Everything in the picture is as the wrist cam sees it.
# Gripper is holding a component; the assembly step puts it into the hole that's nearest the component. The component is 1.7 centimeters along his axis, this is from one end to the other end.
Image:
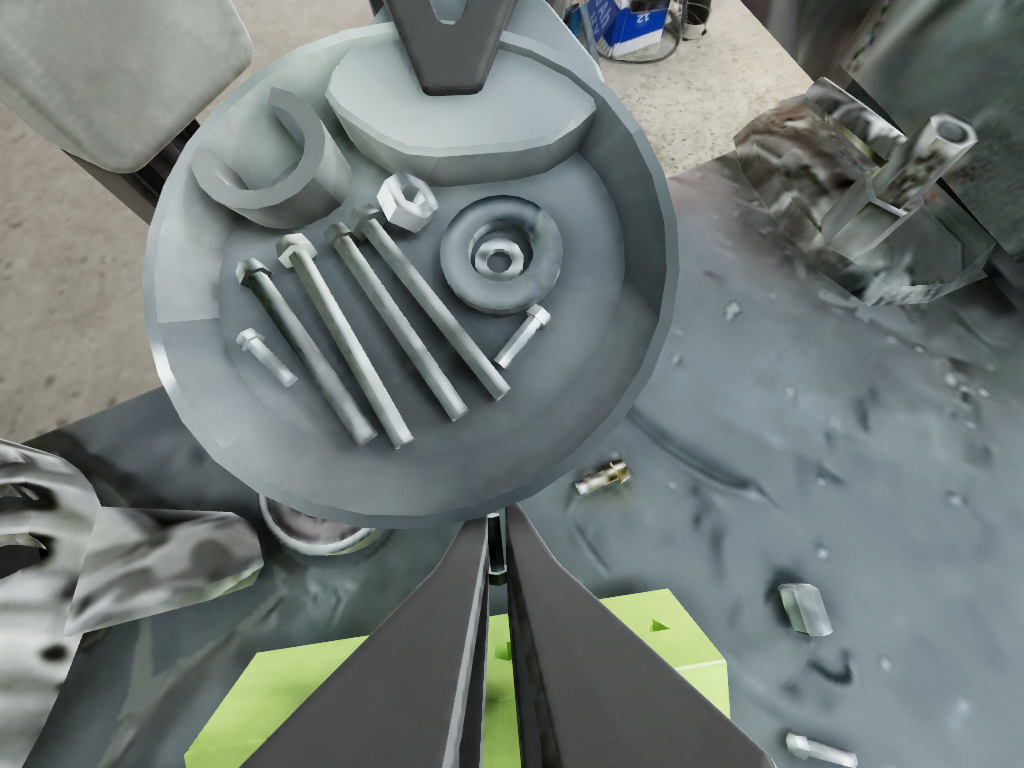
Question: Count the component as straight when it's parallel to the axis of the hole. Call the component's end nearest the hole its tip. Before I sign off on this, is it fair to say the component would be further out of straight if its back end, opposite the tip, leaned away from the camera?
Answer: Yes
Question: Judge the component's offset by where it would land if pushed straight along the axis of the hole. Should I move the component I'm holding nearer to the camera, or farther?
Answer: I should move it farther.
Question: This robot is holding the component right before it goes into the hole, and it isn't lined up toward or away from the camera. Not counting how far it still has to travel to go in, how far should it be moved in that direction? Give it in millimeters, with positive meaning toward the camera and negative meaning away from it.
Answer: -0.7 mm
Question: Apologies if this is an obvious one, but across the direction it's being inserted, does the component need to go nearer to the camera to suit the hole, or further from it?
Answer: further
